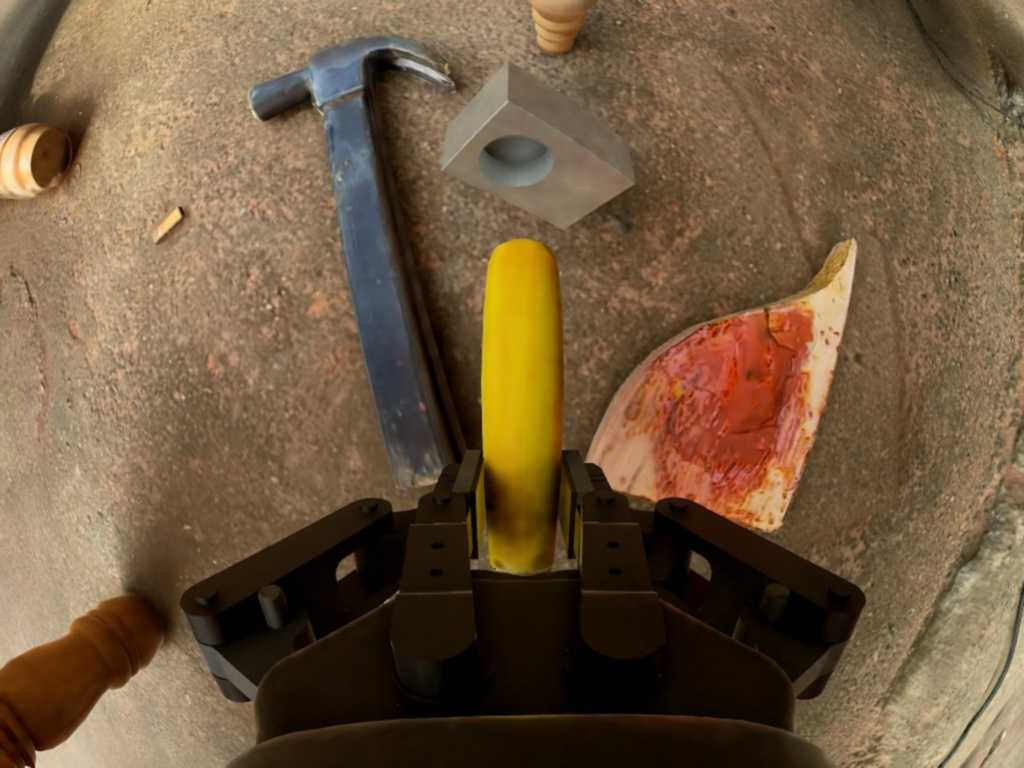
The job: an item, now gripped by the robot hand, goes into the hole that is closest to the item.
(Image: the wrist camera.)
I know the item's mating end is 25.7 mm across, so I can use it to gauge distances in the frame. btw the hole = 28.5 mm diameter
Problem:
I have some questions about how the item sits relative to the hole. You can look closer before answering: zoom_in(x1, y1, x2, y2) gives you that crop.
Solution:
zoom_in(270, 40, 790, 560)
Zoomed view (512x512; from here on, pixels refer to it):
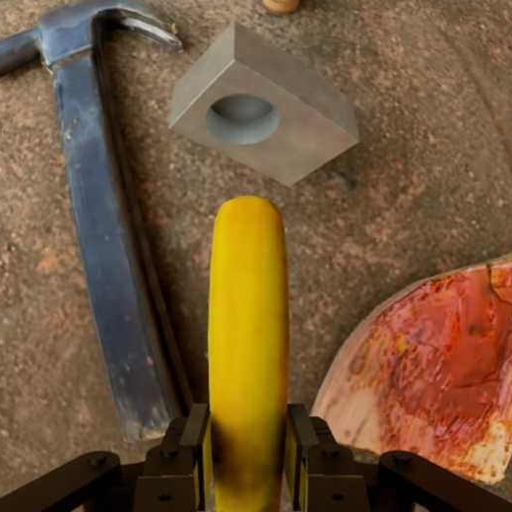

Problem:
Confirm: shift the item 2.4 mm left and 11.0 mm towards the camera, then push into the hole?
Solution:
No. Tilt the item's rear end 10 deg towards the camera, pivoting on its leading end. Then make that move, and guide it straight in.

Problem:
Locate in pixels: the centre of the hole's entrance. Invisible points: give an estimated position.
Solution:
x=242, y=120

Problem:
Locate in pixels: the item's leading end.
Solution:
x=249, y=202

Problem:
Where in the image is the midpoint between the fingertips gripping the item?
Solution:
x=248, y=436

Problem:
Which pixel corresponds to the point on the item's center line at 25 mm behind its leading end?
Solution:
x=249, y=267

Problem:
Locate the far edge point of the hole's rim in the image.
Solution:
x=242, y=144

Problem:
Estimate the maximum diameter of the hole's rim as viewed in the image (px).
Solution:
74

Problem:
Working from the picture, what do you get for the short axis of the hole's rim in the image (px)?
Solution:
51

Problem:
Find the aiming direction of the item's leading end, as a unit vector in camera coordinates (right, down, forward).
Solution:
[0.01, -0.99, 0.14]

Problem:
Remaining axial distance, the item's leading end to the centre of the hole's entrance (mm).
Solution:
32.6 mm

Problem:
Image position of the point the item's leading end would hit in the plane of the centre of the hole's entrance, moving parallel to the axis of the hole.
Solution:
x=248, y=139

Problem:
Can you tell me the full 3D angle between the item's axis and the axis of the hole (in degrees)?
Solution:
10
